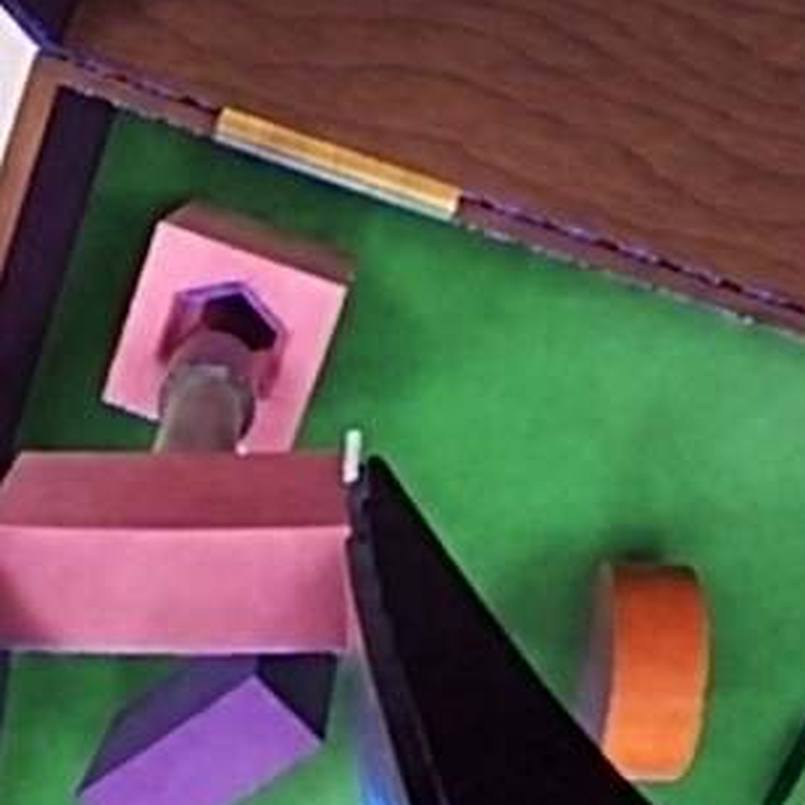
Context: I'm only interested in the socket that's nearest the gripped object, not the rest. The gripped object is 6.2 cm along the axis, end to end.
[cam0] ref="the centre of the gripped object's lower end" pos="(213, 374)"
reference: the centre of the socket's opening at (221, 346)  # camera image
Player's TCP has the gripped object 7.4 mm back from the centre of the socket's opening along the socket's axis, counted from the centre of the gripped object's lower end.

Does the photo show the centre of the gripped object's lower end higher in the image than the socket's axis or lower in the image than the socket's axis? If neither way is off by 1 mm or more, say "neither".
Lower
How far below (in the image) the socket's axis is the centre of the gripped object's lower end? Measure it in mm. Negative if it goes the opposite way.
+2
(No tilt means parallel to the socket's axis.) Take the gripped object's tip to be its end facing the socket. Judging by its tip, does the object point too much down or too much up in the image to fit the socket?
up
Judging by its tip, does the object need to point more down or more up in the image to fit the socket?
down
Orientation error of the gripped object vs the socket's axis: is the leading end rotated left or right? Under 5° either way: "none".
Left
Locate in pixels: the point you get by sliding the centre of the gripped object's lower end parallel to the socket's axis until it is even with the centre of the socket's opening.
(223, 360)
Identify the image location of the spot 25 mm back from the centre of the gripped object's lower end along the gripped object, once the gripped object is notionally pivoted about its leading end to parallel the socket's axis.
(174, 433)
